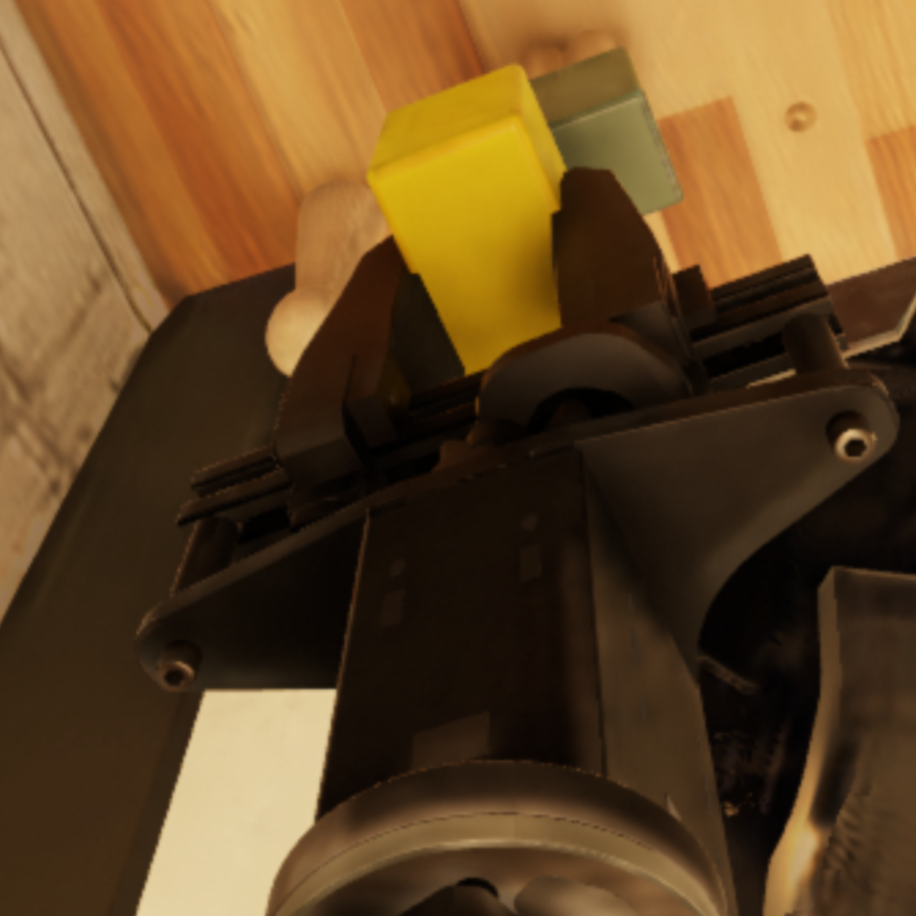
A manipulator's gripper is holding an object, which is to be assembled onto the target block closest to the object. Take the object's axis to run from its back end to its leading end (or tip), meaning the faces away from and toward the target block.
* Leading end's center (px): (510, 217)
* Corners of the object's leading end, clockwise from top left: (383, 111), (519, 58), (632, 318), (502, 366)
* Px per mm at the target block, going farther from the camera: 4.2
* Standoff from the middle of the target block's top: 14.9 mm
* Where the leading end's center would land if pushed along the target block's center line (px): (509, 181)

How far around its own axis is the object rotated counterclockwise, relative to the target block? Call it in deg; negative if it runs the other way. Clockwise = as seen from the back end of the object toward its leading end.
1

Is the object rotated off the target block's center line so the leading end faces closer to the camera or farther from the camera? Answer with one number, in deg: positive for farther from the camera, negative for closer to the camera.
3
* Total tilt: 3 deg
